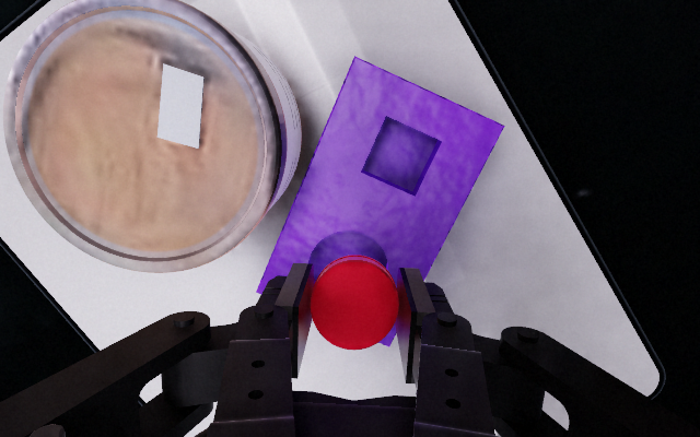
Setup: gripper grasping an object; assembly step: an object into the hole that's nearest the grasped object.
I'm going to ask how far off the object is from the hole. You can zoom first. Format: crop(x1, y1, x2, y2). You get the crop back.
crop(240, 210, 420, 390)
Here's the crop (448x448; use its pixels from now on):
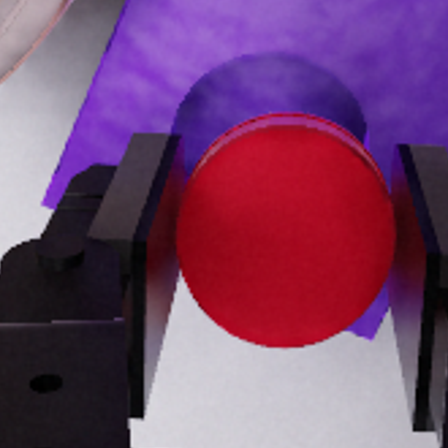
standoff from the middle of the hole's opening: 2.24 cm

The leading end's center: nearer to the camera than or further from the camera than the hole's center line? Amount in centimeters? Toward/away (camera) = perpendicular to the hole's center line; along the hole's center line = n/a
further, 0.15 cm

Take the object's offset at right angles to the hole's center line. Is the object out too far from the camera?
Yes

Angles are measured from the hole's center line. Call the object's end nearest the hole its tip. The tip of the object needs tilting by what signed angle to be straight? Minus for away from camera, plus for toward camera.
+14°

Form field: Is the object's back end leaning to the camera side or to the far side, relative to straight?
The back end leans 14° to the camera side.

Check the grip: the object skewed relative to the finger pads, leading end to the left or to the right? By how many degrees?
0°
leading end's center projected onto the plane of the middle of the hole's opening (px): (288, 159)
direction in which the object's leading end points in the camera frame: [0.02, -0.01, 1.00]
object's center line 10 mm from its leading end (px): (285, 232)
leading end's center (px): (285, 218)
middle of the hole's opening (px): (268, 149)
